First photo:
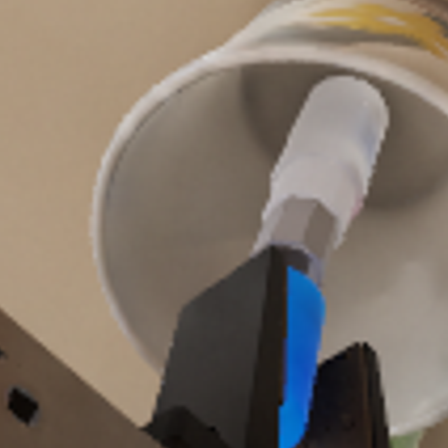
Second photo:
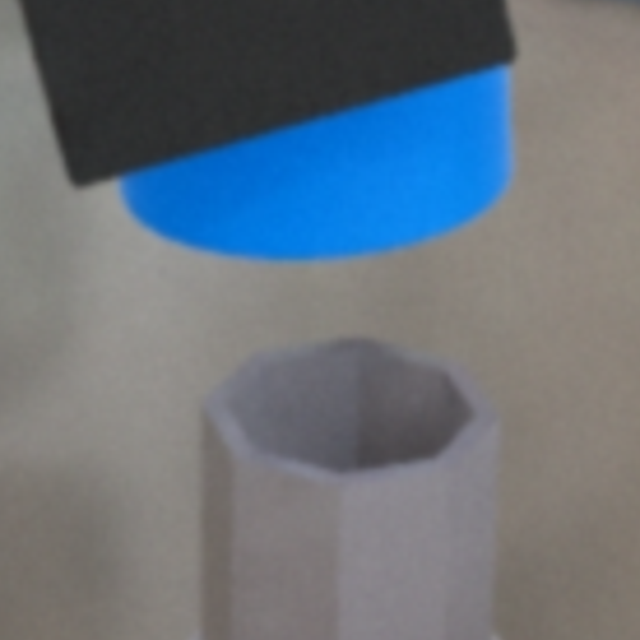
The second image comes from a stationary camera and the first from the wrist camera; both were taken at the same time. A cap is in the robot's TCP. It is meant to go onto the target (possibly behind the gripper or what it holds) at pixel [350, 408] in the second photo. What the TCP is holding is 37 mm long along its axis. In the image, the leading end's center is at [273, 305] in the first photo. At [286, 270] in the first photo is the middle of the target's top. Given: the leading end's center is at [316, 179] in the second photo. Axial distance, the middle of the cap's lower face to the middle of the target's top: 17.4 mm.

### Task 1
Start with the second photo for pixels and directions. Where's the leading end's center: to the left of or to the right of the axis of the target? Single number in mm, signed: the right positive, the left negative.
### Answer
-2.4
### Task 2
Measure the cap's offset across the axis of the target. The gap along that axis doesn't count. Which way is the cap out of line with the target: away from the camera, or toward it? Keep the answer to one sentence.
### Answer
It is out of line toward the camera.
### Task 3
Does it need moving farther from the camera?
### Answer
Yes.
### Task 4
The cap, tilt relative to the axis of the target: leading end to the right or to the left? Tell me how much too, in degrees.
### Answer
Right, 4.1°
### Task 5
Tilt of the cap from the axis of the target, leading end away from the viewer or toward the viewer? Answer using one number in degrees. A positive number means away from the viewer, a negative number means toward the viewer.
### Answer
-3.0
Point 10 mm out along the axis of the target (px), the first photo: [276, 294]
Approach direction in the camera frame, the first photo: [0.26, -0.65, 0.72]
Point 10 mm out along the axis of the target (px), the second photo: [353, 269]
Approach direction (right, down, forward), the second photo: [-0.03, 0.89, 0.46]
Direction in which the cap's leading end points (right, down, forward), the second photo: [0.04, 0.91, 0.42]
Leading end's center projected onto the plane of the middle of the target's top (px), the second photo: [313, 425]
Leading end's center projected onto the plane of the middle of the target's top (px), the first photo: [290, 260]
